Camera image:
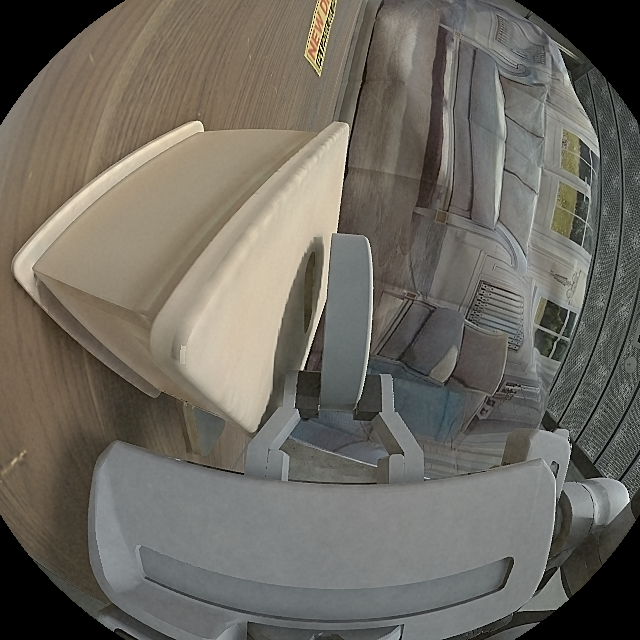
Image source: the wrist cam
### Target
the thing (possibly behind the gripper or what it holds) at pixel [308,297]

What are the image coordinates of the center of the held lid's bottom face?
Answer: (326, 321)
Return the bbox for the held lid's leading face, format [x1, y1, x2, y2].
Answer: [319, 233, 332, 409]
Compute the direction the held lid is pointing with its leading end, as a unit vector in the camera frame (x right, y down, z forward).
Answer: [-1.00, -0.07, 0.04]
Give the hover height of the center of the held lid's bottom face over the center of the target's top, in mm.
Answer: 12.7
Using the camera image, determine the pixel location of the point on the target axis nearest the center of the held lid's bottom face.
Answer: (331, 303)
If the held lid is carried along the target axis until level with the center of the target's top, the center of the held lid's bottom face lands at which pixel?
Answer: (302, 315)
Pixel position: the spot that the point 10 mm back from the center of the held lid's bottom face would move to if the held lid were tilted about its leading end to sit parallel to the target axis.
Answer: (345, 326)
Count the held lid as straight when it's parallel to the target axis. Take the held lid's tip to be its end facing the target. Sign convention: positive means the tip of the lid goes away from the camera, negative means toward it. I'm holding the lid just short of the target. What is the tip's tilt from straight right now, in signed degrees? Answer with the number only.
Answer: -4
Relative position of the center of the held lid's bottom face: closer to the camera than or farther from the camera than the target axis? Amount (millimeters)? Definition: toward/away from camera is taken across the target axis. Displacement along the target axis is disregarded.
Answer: Can't tell exactly from this view: probably between 14.0 mm closer and 0.0 mm. I'd look again from closer, or from another side.
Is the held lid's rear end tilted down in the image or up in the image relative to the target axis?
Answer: up
